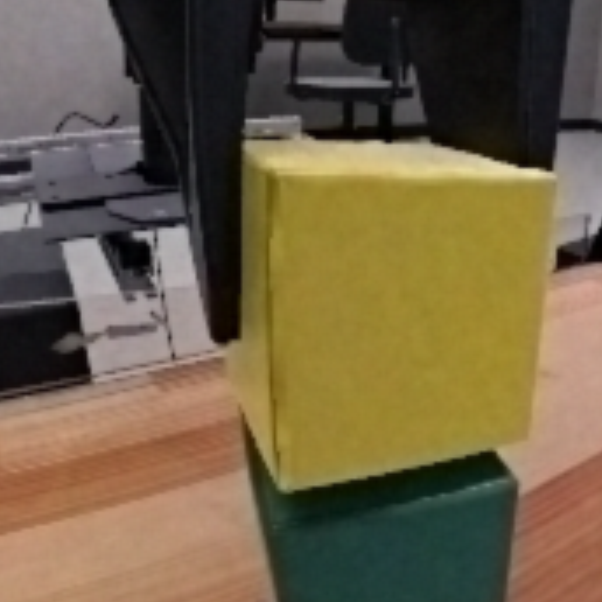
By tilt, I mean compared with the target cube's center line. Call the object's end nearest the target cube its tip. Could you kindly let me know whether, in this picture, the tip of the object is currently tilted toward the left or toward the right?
The tip is tilted toward the left.
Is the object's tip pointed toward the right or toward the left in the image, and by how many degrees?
Toward the left, 2°
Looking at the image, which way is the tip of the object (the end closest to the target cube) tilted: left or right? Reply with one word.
left
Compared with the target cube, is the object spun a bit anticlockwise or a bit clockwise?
anticlockwise
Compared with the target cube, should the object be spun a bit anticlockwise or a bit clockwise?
clockwise
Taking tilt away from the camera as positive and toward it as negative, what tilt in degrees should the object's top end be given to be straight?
-5°
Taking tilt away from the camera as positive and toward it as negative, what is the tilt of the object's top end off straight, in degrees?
+5°
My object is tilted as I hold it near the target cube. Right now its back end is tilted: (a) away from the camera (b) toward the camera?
a
